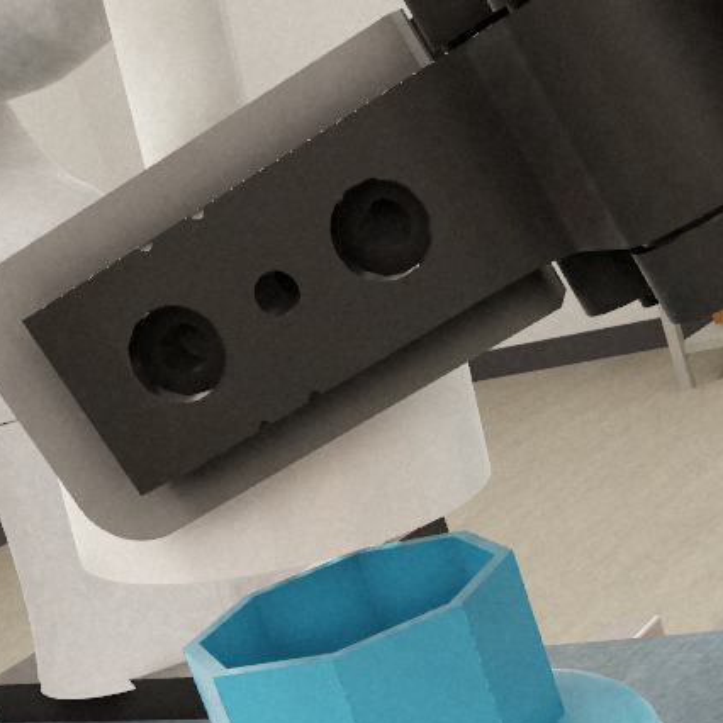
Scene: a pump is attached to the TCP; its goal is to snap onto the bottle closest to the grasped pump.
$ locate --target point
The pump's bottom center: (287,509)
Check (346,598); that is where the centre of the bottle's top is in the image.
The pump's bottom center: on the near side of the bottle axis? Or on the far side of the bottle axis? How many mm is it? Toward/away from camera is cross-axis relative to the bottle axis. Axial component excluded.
far side, 1 mm
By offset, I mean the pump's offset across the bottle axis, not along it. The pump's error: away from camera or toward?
Away from the camera.
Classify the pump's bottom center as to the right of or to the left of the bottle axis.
left
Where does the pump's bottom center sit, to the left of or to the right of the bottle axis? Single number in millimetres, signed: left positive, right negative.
2
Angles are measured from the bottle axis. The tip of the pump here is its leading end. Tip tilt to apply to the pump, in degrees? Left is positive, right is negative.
-6°
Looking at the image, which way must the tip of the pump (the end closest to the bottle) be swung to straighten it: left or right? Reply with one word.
right
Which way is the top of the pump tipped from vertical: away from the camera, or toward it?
toward
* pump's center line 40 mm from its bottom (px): (169,23)
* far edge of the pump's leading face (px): (272,464)
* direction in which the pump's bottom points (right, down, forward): [0.18, 0.92, 0.35]
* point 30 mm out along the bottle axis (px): (224,264)
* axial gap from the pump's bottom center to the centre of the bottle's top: 9 mm
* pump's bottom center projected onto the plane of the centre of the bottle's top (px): (322,604)
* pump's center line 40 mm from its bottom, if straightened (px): (113,38)
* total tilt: 7°
